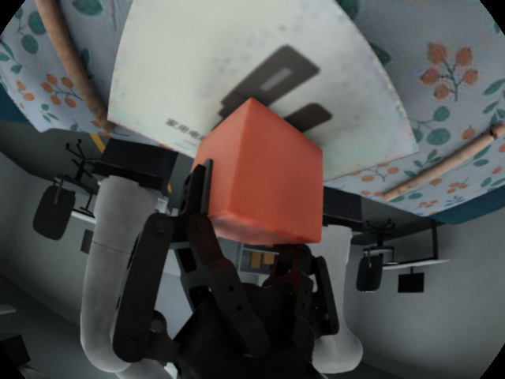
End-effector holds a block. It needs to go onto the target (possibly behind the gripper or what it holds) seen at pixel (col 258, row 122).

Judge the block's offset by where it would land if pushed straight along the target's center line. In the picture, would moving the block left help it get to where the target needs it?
Yes
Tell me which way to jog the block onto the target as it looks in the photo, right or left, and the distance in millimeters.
Left, 3 millimeters
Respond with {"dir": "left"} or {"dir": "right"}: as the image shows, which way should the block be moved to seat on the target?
{"dir": "left"}
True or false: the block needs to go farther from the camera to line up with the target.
False
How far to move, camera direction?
23 mm toward the camera.
